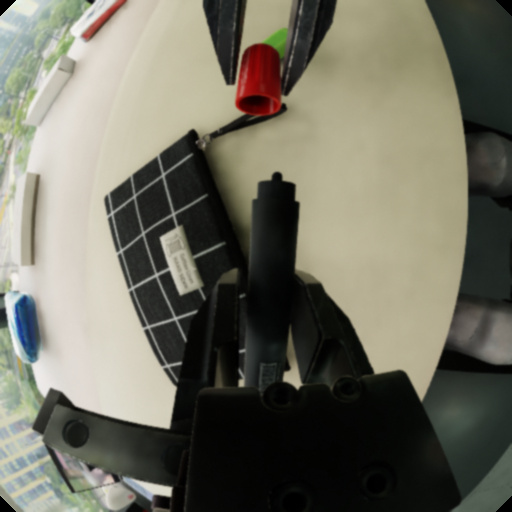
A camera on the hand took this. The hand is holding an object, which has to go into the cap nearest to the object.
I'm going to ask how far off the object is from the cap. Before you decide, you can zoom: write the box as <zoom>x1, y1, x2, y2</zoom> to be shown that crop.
<zoom>100, 80, 410, 390</zoom>
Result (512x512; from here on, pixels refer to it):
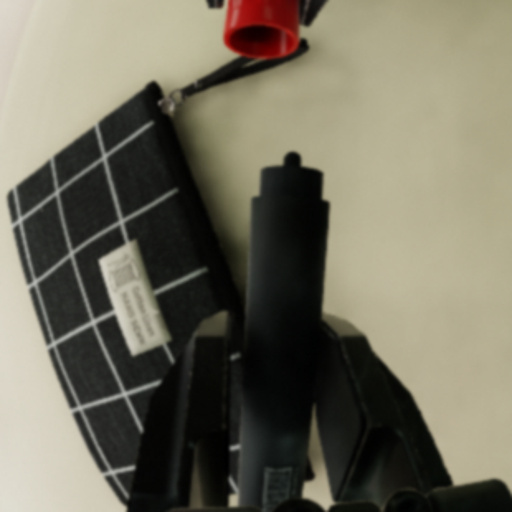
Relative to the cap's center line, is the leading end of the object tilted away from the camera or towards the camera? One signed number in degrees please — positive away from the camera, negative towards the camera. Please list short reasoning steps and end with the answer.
Leading end at (292, 151)
50 mm back along its center line: (281, 354)
If it were straight, that would be at (281, 356)
The difference has a component of 1.5 px away from the camera
At about 0.99 px/mm, that's 1.5 / 0.99 = 1.5 mm
Its back end leans asin(1.5 / 50) = 2° that way, so its leading end points towards the camera
Answer: -2
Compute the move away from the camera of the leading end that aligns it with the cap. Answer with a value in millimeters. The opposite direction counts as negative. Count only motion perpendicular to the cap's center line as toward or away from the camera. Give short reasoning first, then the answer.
Leading end at (292, 151), cap at (261, 41)
Gap along the axis ≈ 29.6 mm
Pushed straight in, it lands at (296, 47)
Its miss has a component of 3.6 px away from the camera
Scale that way ≈ 1.86 px/mm
Offset = 3.6 / 1.86 = 1.9 mm
Answer: -1.9
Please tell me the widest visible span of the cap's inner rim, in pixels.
65 px
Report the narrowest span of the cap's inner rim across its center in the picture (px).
31 px
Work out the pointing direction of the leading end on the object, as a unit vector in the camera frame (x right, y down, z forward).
[0.05, -0.99, -0.11]
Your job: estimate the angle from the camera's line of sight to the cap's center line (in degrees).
59°
